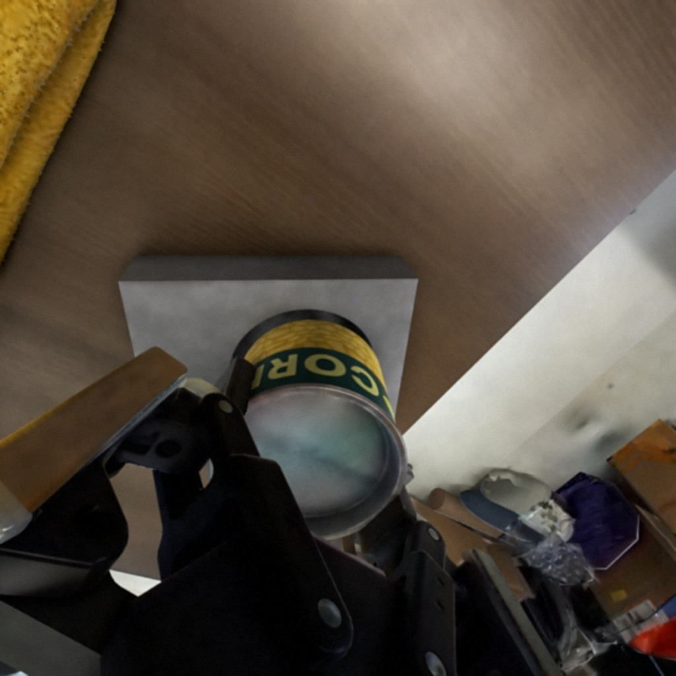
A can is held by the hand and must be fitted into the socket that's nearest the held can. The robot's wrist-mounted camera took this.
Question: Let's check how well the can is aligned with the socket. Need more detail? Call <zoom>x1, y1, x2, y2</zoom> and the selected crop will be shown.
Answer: <zoom>120, 250, 450, 580</zoom>
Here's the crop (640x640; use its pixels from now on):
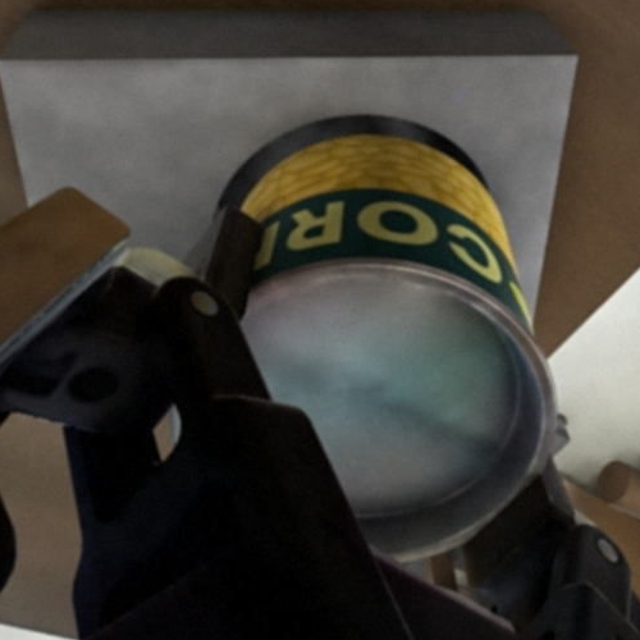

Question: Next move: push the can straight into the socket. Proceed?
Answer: No. Tilt the can's back end 6.1° right and 7.9° away from the camera, pivoting on its leading end. Move the can 2 mm left and 1 mm toward the camera. Then guide it straight in.
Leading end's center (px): (370,261)
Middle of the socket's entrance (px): (356,240)
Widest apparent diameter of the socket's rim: 286 px
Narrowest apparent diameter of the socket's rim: 229 px
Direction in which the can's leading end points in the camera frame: [-0.04, -0.41, 0.91]
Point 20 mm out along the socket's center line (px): (365,294)
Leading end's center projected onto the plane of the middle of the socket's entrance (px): (367,243)
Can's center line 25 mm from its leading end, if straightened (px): (383,335)
